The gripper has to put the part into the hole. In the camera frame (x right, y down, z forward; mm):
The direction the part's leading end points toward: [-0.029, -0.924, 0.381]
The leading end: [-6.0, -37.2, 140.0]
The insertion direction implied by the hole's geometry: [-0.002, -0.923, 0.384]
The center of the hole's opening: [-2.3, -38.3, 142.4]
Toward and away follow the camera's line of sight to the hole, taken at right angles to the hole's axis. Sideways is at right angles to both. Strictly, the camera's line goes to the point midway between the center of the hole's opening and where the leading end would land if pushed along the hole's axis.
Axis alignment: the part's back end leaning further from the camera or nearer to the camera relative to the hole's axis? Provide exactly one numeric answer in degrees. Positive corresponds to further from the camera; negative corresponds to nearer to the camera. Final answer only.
0
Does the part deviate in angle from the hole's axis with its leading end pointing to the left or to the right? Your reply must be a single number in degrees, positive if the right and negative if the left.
-2
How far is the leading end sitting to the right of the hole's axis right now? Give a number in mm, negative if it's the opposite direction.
-4
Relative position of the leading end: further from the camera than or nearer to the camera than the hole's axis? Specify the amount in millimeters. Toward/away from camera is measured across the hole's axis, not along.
2 mm nearer
